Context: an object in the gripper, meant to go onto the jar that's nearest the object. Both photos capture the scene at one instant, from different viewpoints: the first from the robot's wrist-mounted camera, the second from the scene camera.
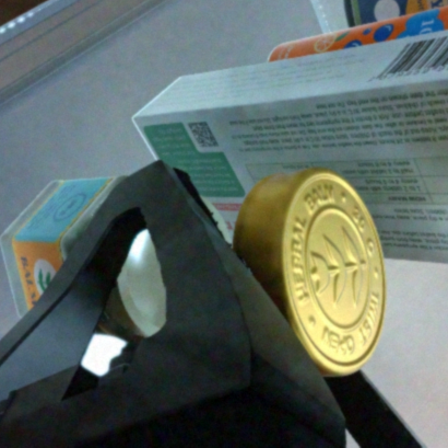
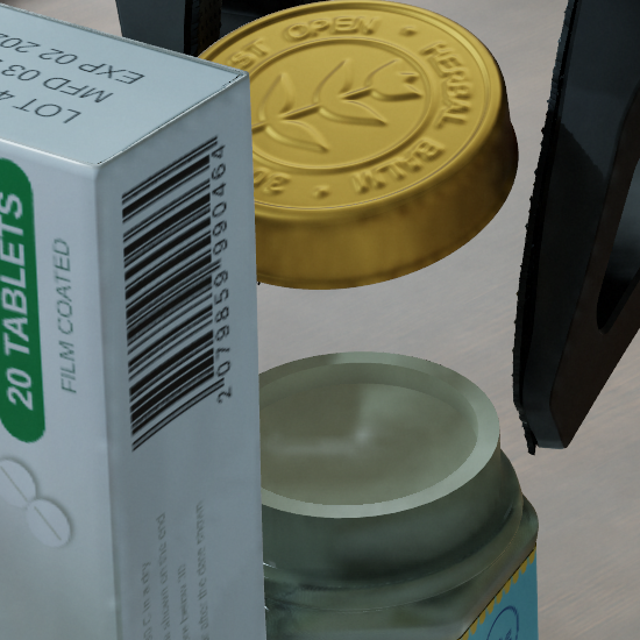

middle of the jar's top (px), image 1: [179, 265]
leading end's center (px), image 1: [294, 274]
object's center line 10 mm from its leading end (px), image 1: [338, 268]
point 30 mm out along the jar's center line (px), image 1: [275, 272]
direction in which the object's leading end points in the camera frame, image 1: [-0.78, 0.16, 0.60]
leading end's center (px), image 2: [343, 172]
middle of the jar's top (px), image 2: [351, 431]
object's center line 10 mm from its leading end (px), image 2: [332, 105]
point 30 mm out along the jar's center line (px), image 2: [339, 215]
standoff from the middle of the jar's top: 35.6 mm
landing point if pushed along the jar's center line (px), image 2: [358, 430]
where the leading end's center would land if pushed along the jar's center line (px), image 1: [177, 265]
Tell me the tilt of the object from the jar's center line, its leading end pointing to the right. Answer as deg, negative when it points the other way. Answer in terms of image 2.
5
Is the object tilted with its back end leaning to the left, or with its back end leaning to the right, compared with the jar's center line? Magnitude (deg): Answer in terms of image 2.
5 degrees left
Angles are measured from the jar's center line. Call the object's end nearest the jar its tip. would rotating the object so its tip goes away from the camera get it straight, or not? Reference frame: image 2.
no
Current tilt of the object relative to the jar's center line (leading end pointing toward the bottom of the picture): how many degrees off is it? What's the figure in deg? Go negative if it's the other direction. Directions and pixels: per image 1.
10
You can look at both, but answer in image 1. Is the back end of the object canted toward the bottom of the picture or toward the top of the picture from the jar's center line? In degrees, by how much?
10 degrees up
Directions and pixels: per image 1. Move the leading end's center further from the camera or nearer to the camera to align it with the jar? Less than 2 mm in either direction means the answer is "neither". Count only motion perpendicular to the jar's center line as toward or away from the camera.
neither
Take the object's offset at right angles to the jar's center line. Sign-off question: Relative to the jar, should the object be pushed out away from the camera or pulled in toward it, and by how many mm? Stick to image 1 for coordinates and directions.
Out away from the camera, 0.8 mm
